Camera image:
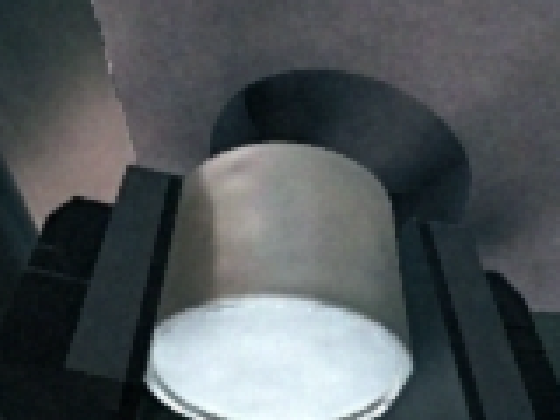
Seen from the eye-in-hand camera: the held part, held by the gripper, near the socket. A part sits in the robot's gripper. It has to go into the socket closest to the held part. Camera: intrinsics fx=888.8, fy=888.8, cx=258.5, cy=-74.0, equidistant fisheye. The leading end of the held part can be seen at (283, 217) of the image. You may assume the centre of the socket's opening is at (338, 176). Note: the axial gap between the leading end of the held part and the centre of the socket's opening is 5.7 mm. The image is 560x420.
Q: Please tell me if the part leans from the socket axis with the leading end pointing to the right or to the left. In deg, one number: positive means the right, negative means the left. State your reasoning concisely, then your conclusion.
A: Leading end at (283, 217)
20 mm back along its center line: (276, 347)
If it were straight, that would be at (236, 341)
The difference has a component of 39.8 px to the right
At about 8.99 px/mm, that's 39.8 / 8.99 = 4.4 mm
Its back end leans asin(4.4 / 20) = 13° that way, so its leading end points to the left
So: -13
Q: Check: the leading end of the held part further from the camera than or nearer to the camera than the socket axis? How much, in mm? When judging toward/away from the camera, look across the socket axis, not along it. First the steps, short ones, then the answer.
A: Leading end at (283, 217), socket at (338, 176)
Gap along the axis ≈ 5.7 mm
Pushed straight in, it lands at (295, 186)
Its miss has a component of 23.5 px further from the camera
Scale that way ≈ 5.27 px/mm
Offset = 23.5 / 5.27 = 4.5 mm
So: further, 4.5 mm
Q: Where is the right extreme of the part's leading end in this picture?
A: (388, 233)
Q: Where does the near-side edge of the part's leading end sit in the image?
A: (307, 141)
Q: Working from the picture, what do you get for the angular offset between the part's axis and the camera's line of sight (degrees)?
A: 48 degrees
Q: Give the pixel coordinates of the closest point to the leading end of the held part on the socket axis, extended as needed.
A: (327, 207)
